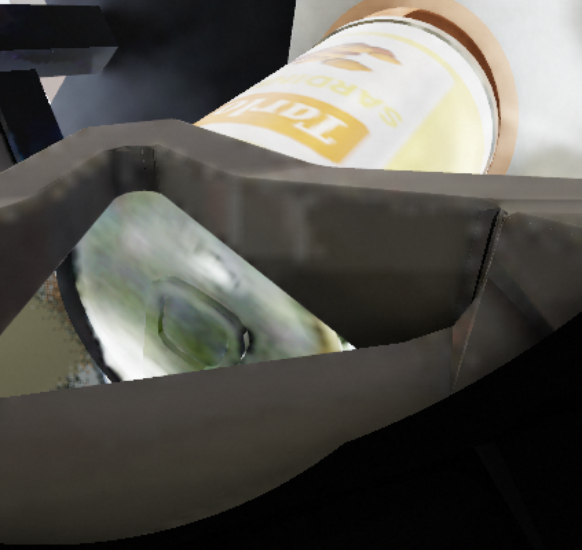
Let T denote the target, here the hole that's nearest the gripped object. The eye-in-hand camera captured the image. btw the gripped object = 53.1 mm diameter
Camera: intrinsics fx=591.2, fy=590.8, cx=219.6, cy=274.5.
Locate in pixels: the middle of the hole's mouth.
(392, 123)
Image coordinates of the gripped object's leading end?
(383, 129)
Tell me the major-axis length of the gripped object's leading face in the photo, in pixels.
215 px
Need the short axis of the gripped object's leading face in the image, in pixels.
203 px
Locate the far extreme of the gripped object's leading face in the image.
(296, 157)
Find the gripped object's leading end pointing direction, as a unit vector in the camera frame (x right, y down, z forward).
[0.52, -0.52, 0.67]
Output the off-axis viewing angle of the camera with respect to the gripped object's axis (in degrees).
27°
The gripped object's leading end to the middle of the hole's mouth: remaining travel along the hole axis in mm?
11.0 mm
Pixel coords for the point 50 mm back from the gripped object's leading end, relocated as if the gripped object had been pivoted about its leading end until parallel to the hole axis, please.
(241, 168)
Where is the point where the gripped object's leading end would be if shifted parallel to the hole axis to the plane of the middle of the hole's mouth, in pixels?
(406, 122)
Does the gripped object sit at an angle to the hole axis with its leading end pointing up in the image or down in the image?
Up
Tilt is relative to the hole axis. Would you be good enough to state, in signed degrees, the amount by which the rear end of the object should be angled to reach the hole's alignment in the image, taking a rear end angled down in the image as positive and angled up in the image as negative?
-14°
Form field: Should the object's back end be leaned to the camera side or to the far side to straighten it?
The back end should be leaned 10° to the far side.
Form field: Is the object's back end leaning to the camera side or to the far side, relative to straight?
The back end leans 10° to the camera side.
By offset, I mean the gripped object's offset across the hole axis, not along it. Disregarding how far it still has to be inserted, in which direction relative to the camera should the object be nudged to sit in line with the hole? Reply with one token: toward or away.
away
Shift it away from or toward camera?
Away
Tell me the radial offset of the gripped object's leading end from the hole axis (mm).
4.1 mm
